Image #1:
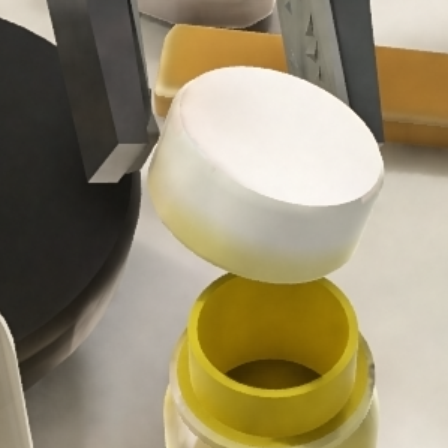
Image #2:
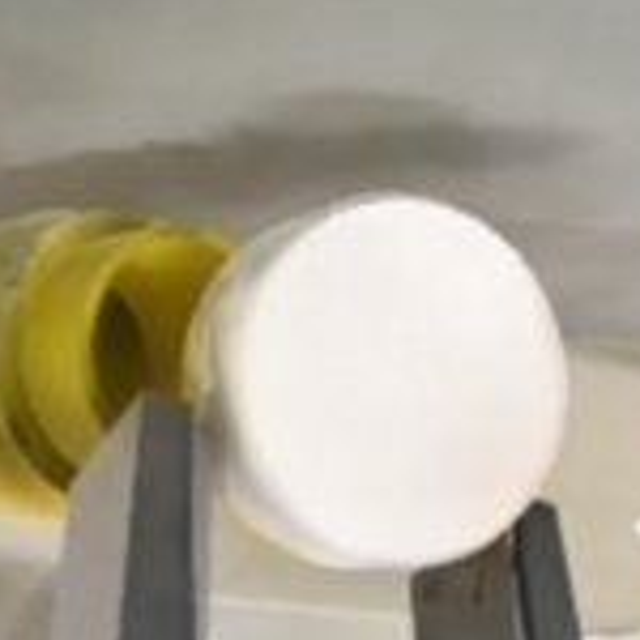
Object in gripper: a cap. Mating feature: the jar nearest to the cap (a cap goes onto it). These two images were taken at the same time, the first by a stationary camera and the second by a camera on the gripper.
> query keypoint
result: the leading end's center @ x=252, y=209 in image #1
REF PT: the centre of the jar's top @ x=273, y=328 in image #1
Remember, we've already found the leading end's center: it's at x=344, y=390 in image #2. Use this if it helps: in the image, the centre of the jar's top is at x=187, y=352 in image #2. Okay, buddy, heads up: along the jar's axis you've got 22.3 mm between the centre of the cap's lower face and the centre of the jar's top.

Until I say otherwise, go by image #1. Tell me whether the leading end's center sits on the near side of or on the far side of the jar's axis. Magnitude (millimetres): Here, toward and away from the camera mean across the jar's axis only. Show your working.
Image #1: leading end at x=252, y=209, jar at x=273, y=328
Image #2: leading end at x=344, y=390, jar at x=187, y=352
Let g be the gap along the axis, d the offset away from image #1's camera, and s the offset to the right in image #1
s ≈ -3.1 mm
In image #1 it looks 16.8 mm out along the axis: 0.62 g + 0.79 d + 0.01 s = 16.8
In image #2 it looks 13.5 mm out along the axis: 0.6 g - 0.5 d - 0.62 s = 13.5
Solving: g = 22.4 mm, d = 3.7 mm
Final answer: Far side, 3.7 mm
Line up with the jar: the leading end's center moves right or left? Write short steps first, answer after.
Leading end at x=252, y=209, jar at x=273, y=328
Gap along the axis ≈ 22.3 mm
Pushed straight on, it lands at x=253, y=308
Its miss has a component of 20.5 px left
Scale that way ≈ 6.58 px/mm
Offset = 20.5 / 6.58 = 3.1 mm
Final answer: Right
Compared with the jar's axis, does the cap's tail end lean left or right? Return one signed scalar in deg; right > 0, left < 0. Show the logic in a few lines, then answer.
Leading end at x=252, y=209
10 mm back along its center line: x=273, y=156
If it were straight, that would be at x=252, y=160
The difference has a component of 20.8 px right
At about 7.26 px/mm, that's 20.8 / 7.26 = 2.9 mm
Its tail end leans asin(2.9 / 10) = 17° that way, so its leading end points left
Final answer: 17
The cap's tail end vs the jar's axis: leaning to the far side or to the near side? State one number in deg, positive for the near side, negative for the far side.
-9
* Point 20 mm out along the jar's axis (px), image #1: x=274, y=241
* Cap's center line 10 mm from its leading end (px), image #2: x=393, y=381
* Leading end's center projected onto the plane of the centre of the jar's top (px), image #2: x=193, y=401
